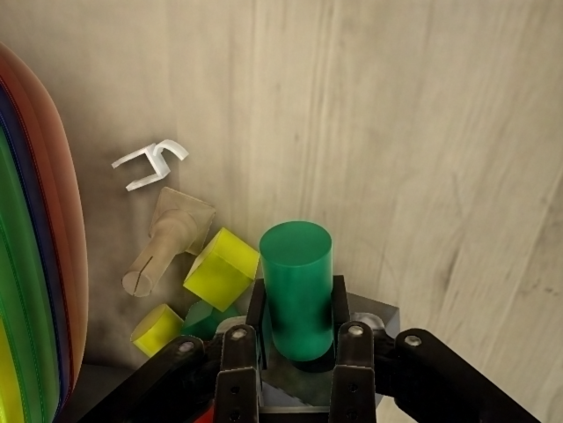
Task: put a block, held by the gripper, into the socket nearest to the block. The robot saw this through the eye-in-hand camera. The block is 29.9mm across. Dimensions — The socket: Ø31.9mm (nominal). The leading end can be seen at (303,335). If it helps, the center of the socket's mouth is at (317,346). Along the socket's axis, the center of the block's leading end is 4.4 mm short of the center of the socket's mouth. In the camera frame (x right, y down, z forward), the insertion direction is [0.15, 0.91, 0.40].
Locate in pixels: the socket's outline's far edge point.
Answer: (313,325)
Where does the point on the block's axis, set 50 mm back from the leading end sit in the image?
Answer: (296,258)
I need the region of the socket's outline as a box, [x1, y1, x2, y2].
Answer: [285, 324, 350, 373]
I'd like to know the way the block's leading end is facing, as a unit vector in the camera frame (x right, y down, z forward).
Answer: [0.09, 0.83, 0.56]
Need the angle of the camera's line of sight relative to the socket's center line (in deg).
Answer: 46°
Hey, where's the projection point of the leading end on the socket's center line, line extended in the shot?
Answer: (316,340)
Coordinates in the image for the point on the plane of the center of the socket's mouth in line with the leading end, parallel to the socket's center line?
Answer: (304,341)
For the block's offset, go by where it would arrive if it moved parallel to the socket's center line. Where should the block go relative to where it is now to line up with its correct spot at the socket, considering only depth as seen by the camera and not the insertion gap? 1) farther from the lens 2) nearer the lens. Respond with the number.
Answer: 2
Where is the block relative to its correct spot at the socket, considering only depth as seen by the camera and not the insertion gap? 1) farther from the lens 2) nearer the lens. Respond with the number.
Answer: 1
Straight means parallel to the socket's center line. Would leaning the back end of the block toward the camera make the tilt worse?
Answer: Yes
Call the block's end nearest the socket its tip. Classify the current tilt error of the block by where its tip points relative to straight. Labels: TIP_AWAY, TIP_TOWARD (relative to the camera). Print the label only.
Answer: TIP_AWAY
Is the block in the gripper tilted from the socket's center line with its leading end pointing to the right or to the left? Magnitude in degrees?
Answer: left, 3°
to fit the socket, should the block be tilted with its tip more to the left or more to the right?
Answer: right
